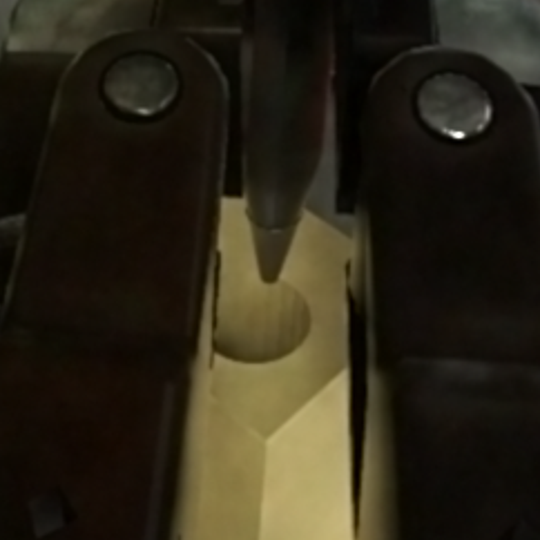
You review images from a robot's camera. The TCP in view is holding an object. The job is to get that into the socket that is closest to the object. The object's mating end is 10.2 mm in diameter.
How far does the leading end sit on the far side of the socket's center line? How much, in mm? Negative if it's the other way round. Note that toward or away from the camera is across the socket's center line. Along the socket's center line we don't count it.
+3.1

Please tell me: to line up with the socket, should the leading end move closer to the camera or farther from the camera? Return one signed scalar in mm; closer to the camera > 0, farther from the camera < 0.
+3.1

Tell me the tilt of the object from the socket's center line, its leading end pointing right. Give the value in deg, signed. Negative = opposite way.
0

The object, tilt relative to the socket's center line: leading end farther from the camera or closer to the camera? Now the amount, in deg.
0°

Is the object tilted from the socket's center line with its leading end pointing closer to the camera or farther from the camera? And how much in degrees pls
0°

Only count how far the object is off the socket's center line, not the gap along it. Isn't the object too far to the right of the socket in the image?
Yes

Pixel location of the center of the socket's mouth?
(250, 315)

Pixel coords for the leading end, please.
(269, 277)

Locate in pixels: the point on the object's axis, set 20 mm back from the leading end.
(279, 138)

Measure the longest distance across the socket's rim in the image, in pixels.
121

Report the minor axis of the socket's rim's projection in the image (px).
92

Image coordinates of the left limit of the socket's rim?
(190, 309)

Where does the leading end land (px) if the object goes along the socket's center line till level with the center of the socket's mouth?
(267, 296)
